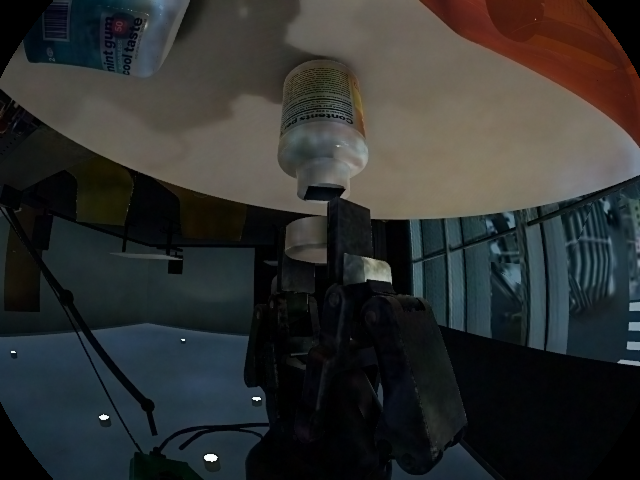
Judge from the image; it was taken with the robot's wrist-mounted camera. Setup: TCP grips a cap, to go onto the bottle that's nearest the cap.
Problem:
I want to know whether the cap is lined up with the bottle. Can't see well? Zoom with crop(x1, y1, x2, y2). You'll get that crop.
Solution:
crop(270, 160, 420, 310)
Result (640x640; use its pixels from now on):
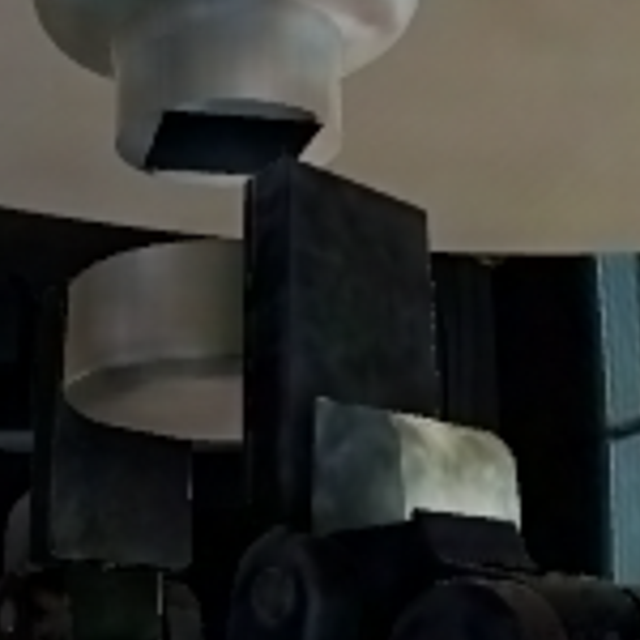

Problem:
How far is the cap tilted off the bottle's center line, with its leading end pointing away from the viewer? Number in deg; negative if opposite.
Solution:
6

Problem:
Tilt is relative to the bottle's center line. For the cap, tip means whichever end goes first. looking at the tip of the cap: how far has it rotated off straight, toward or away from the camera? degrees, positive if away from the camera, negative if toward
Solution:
+6°

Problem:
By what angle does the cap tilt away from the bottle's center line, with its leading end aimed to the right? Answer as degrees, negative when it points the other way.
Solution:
2

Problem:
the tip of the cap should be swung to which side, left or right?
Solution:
left

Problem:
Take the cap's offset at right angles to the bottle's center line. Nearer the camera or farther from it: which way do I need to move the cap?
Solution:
Farther from it.

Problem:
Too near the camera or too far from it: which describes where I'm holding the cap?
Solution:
Too near the camera.
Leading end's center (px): x=229, y=304
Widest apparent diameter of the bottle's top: 228 px
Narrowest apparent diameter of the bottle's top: 87 px
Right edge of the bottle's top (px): x=343, y=145
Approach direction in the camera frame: [-0.01, -0.98, 0.20]
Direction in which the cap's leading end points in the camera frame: [0.02, -0.95, 0.31]
